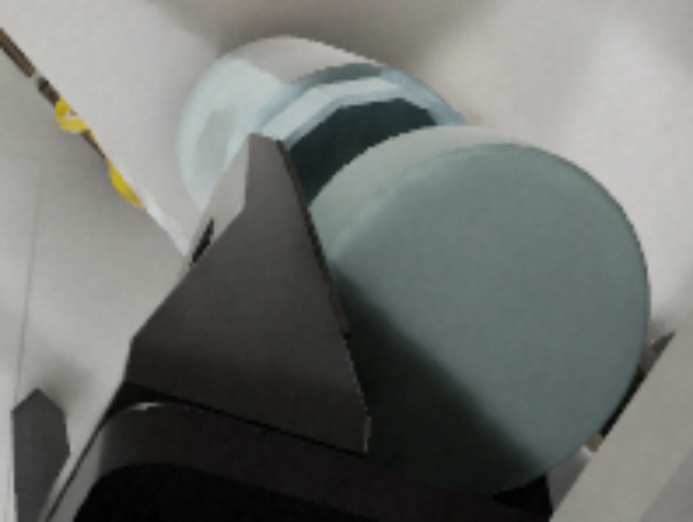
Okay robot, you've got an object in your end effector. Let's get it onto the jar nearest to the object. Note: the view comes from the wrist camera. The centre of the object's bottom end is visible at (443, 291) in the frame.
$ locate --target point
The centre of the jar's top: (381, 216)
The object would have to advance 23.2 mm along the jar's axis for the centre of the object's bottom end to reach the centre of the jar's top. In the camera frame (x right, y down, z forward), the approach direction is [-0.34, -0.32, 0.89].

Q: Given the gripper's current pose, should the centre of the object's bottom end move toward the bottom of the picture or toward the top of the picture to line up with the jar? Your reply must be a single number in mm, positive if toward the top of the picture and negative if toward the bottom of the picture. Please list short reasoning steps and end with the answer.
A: Leading end at (443, 291), jar at (381, 216)
Gap along the axis ≈ 23.2 mm
Pushed straight on, it lands at (387, 246)
Its miss has a component of 31.1 px toward the bottom of the picture
Scale that way ≈ 6.93 px/mm
Offset = 31.1 / 6.93 = 4.5 mm
So: 4.5
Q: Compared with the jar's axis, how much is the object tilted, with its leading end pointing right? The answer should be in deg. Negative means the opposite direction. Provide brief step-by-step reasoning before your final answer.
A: Leading end at (443, 291)
10 mm back along its center line: (471, 315)
If it were straight, that would be at (472, 315)
The difference has a component of 0.4 px left
At about 8.1 px/mm, that's 0.4 / 8.1 = 0.0 mm
Its tail end leans asin(0.0 / 10) = 0° that way
So: 0
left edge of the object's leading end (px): (276, 309)
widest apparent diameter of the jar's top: 255 px
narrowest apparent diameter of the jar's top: 236 px
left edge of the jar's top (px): (255, 227)
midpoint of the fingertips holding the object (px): (391, 218)
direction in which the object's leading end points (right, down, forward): [-0.33, -0.32, 0.89]
